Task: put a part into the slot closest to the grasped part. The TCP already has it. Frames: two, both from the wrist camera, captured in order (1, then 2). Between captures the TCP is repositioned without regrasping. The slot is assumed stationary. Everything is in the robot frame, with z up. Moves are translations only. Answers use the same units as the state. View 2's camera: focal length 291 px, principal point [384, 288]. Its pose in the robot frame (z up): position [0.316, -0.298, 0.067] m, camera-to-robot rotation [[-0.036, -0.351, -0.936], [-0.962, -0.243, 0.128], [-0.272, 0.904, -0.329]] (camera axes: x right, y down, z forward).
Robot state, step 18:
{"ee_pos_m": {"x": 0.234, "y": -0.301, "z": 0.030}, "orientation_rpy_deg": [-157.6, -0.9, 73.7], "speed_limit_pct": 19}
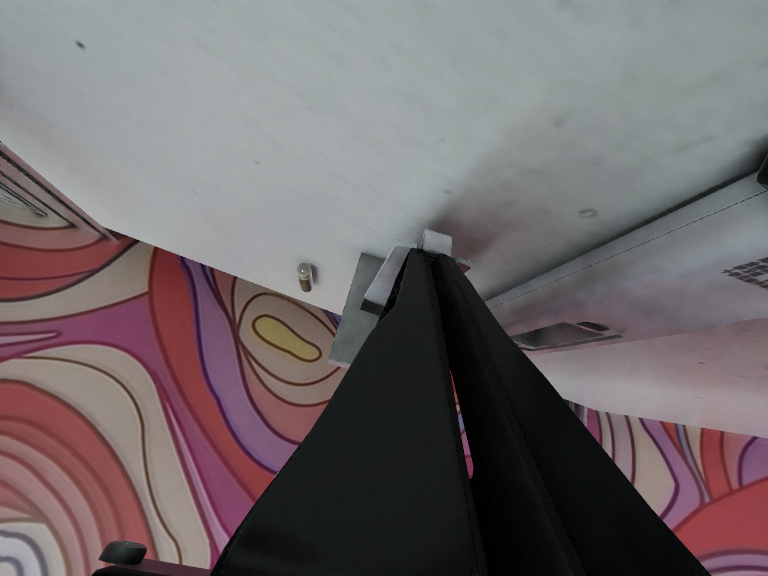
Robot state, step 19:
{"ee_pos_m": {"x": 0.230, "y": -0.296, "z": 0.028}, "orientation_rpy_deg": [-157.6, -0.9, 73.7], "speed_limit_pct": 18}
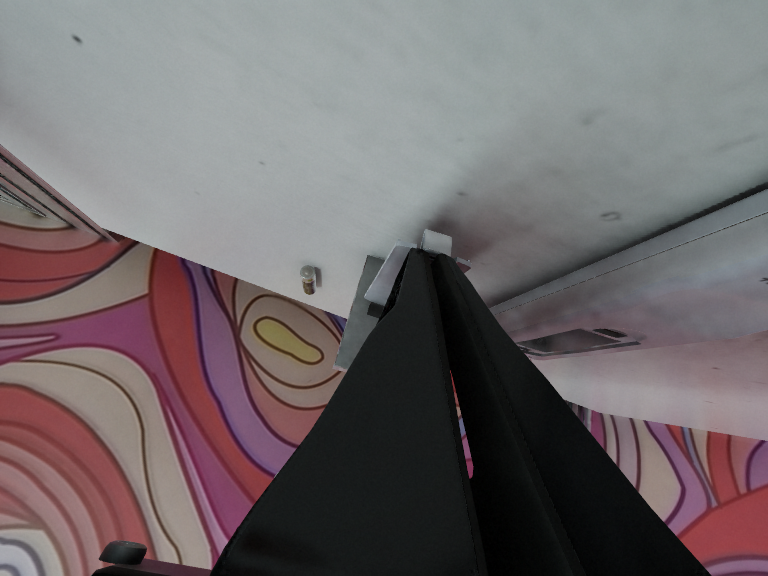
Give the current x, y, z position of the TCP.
{"x": 0.230, "y": -0.296, "z": 0.028}

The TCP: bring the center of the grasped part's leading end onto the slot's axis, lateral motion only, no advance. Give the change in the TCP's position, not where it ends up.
{"x": -0.001, "y": -0.006, "z": 0.003}

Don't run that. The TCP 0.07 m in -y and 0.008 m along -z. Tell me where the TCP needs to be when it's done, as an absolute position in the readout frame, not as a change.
{"x": 0.230, "y": -0.366, "z": 0.020}
